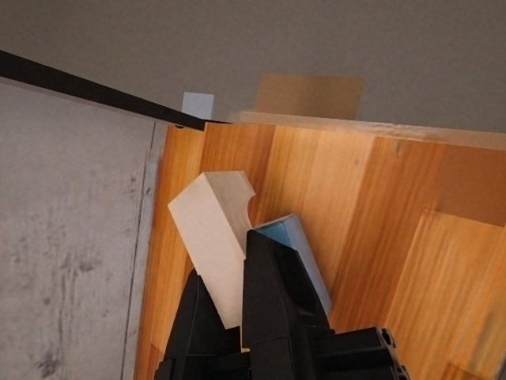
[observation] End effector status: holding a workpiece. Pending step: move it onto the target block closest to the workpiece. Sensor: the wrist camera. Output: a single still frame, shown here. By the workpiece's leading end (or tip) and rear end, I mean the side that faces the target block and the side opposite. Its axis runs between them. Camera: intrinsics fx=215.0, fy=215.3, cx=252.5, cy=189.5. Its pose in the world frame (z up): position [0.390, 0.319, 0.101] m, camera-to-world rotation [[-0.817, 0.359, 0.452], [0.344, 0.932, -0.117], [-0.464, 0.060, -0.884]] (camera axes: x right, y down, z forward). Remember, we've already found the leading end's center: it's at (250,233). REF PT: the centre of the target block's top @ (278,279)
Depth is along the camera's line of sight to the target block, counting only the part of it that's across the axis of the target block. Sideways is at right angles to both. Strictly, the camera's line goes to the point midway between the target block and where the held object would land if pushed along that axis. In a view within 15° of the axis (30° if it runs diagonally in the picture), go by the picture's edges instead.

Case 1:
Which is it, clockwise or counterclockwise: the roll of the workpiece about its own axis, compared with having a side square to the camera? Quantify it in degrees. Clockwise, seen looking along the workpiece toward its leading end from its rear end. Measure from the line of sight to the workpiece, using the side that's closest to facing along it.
Counterclockwise, 4 deg

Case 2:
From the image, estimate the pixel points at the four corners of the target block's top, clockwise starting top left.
(239,234), (282,219), (325,332), (275,335)

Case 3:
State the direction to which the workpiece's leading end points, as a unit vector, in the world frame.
[-0.09, 0.00, -1.00]

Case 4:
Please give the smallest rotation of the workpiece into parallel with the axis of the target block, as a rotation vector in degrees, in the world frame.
[0, -5, 0]

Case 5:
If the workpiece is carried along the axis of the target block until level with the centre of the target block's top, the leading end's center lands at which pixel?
(259,229)

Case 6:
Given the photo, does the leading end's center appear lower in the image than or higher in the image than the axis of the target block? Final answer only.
Higher

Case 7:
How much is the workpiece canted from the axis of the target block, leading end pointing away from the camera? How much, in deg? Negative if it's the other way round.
-5

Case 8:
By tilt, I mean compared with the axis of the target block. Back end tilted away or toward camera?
away

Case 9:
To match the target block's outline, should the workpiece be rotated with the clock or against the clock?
with

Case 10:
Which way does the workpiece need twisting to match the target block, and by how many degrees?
Clockwise, 10°

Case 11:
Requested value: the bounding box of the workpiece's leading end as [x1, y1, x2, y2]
[209, 170, 302, 296]

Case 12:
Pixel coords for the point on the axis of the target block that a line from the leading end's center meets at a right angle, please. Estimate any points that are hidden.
(270,288)

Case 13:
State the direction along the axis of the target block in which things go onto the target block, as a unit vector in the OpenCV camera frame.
[0.46, -0.06, 0.88]

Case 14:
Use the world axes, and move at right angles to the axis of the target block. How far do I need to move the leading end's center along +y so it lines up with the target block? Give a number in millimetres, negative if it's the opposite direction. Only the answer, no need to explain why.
29.6

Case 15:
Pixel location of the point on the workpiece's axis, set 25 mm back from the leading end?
(219,248)
